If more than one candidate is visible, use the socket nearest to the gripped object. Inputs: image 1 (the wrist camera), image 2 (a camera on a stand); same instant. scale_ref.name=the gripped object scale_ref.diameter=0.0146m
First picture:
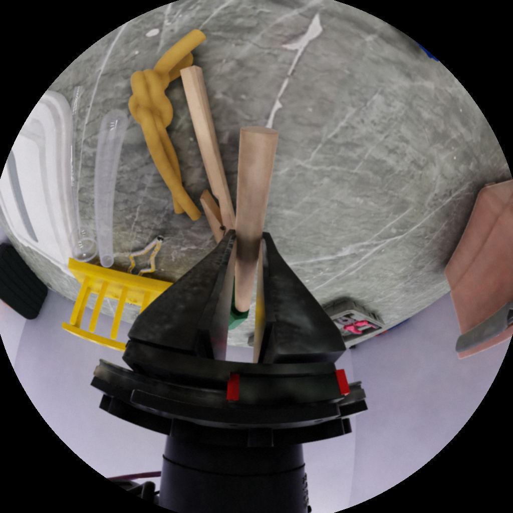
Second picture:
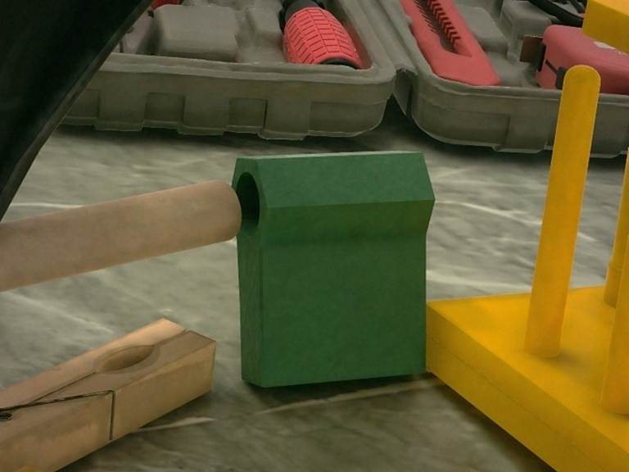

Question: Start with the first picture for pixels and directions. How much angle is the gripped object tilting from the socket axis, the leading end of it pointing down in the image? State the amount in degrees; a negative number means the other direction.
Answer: 0
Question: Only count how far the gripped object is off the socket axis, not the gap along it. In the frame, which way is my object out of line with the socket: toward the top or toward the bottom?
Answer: top
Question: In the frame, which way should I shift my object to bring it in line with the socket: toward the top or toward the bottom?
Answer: bottom
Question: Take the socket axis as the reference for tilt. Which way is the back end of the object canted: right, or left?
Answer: It's canted left.
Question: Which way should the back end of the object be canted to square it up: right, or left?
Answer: It should be canted right.
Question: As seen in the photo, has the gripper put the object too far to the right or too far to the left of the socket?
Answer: It has put it too far to the right.
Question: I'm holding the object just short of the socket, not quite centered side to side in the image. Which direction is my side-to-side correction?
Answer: Leftward.
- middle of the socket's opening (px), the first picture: (238, 308)
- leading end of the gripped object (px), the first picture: (242, 305)
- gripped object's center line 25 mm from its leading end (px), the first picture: (243, 293)
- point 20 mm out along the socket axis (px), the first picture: (246, 300)
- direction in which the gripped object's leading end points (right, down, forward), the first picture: [-0.10, 0.64, 0.77]
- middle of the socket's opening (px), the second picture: (247, 204)
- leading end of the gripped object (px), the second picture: (221, 210)
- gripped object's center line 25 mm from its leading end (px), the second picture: (136, 228)
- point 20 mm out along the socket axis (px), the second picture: (167, 208)
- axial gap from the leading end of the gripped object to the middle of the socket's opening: 5 mm
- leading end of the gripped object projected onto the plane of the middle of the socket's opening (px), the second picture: (243, 209)
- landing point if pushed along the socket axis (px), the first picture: (240, 307)
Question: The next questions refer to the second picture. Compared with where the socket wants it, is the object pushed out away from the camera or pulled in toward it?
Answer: Pushed out
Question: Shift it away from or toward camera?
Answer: Toward
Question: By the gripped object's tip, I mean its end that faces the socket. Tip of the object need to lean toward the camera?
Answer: Yes
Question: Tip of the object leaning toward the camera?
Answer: No
